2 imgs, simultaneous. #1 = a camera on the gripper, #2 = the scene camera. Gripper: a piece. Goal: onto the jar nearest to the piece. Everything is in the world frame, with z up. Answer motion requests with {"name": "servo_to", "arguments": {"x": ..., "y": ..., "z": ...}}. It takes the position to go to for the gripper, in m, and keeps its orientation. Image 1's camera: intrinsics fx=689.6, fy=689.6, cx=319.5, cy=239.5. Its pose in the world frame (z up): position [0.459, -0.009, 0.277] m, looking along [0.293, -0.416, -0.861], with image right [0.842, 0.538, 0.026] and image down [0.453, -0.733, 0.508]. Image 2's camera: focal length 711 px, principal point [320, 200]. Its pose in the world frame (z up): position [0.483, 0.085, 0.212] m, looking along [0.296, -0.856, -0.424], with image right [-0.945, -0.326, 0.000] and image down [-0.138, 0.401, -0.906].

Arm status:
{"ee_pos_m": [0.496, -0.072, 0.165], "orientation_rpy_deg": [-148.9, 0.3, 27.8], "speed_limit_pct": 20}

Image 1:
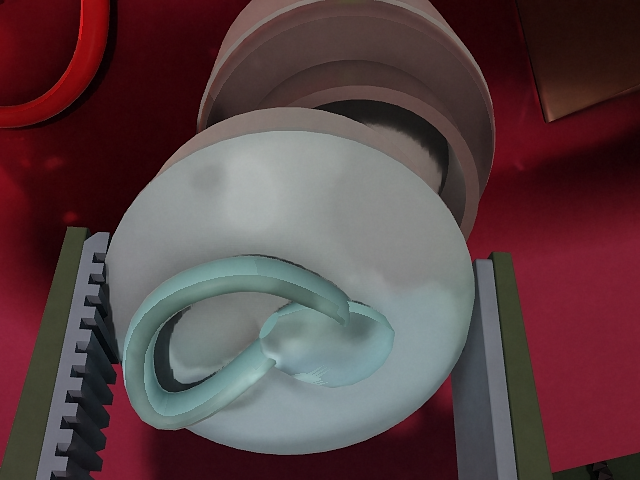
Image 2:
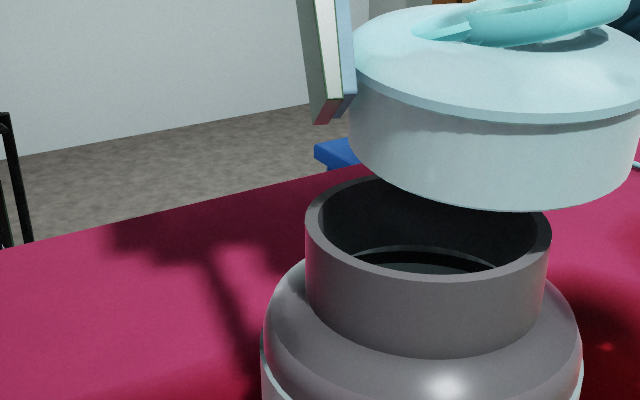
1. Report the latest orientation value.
[-148.9, 0.3, 27.8]
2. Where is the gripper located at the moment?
[0.496, -0.072, 0.165]
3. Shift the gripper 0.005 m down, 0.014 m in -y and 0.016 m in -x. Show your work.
Now at [0.496, -0.072, 0.165]
Move by [-0.016, -0.014, -0.005]
x: 0.496 - 0.016 = 0.480
y: -0.072 - 0.014 = -0.086
z: 0.165 - 0.005 = 0.160
Answer: {"name": "servo_to", "arguments": {"x": 0.480, "y": -0.086, "z": 0.160}}
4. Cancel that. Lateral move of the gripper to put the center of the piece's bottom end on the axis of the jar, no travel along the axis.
{"name": "servo_to", "arguments": {"x": 0.507, "y": -0.062, "z": 0.165}}
